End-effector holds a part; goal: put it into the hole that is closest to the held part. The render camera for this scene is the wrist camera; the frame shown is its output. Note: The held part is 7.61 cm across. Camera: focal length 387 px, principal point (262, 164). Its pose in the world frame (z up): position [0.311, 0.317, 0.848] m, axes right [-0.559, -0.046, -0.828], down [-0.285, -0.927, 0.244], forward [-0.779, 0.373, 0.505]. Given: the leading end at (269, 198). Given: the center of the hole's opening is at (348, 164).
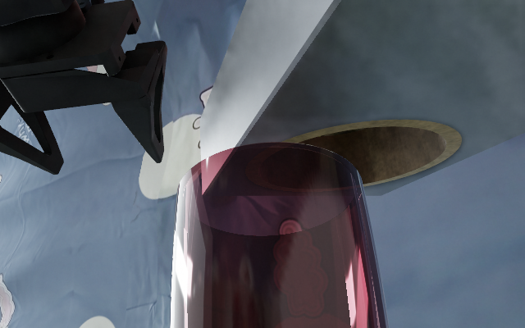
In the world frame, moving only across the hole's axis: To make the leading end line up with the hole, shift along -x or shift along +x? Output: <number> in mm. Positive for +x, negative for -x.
-18.9
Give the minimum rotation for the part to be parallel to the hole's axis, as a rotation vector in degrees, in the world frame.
[-8, 1, -15]
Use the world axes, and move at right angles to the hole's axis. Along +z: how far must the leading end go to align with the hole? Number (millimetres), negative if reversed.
-29.3
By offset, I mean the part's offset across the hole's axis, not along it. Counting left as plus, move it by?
-34.6 mm
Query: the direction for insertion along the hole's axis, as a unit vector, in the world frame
[0.07, 1.00, 0.00]
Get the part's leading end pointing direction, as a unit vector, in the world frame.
[-0.19, 0.97, 0.13]
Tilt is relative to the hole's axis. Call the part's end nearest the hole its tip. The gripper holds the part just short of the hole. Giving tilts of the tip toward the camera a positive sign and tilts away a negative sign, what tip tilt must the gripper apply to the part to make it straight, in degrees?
+17°
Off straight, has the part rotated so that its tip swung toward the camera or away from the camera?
Away from the camera
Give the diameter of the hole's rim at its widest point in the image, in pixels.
190
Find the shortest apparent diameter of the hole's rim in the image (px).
56
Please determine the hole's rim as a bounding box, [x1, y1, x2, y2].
[258, 126, 446, 189]
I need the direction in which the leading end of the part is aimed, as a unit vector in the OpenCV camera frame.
[-0.05, -0.81, 0.58]
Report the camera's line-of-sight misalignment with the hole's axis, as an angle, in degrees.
73
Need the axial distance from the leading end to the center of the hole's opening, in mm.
12.1
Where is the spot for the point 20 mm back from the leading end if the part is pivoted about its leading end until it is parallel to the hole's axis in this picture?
(274, 247)
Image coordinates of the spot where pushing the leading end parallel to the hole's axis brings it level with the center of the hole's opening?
(267, 171)
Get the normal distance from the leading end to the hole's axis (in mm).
34.9
